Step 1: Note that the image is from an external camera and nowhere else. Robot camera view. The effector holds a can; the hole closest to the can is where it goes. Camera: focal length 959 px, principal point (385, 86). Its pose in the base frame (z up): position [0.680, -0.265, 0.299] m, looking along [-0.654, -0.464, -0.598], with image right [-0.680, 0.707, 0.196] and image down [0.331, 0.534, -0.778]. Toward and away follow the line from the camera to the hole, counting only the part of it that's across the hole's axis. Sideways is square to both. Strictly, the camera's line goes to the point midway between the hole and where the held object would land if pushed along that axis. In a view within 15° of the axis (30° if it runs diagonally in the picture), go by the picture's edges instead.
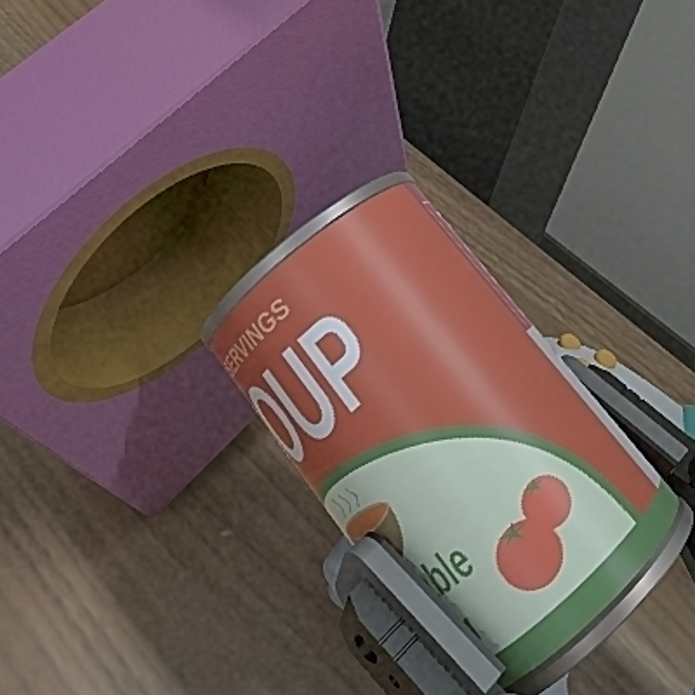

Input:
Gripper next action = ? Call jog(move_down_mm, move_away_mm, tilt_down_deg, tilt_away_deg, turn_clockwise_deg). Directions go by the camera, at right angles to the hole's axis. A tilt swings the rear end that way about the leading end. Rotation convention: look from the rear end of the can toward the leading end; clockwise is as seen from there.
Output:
jog(25.8, -15.8, -8, -14, 0)

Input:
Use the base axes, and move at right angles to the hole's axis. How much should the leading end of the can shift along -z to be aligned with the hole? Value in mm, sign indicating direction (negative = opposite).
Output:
1

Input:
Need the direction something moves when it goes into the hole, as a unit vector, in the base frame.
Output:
[0.00, -1.00, 0.00]

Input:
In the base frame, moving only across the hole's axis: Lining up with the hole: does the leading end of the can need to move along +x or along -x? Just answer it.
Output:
+x

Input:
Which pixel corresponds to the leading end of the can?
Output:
(308, 256)

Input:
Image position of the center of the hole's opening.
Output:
(176, 277)

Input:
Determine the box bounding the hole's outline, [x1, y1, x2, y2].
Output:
[50, 163, 282, 387]

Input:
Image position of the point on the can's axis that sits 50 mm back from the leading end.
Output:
(435, 418)

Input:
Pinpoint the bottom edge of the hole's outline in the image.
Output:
(71, 384)

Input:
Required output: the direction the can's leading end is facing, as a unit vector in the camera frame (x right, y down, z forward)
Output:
[-0.63, -0.73, 0.28]

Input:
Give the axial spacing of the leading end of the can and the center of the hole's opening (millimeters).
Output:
14 mm

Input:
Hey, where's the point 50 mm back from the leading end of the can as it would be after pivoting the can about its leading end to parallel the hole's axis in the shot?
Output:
(454, 391)

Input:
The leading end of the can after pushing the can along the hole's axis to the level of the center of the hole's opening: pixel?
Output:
(271, 222)
